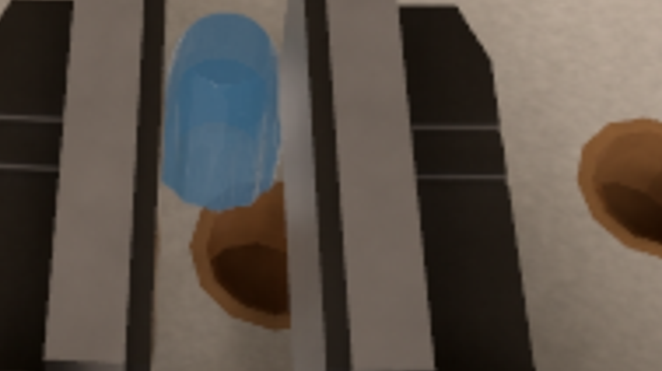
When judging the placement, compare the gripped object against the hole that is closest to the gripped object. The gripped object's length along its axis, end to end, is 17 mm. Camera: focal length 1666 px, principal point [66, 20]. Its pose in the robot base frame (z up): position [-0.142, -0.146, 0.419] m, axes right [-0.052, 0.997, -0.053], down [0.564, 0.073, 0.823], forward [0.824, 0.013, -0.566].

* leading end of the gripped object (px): [216, 158]
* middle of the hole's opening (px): [273, 252]
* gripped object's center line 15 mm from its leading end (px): [225, 61]
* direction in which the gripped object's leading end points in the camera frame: [0.03, 0.60, 0.80]
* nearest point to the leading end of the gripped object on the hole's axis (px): [285, 218]
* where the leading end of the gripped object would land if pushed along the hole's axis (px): [207, 194]

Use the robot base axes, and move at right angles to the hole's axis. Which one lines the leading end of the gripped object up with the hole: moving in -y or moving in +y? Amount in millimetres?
+y, 6 mm

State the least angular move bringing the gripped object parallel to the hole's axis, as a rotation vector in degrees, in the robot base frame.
[0, 2, -5]

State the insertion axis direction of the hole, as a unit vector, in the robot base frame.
[1.00, 0.00, 0.00]

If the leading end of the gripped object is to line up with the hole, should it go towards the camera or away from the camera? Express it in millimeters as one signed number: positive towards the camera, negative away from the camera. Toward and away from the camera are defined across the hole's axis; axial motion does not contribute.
4

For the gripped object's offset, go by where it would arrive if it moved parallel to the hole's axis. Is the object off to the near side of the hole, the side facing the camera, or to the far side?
far

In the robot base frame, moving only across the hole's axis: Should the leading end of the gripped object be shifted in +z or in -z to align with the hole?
+z

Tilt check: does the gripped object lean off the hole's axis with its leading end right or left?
right

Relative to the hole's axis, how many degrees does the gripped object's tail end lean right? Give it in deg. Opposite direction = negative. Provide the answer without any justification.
-5
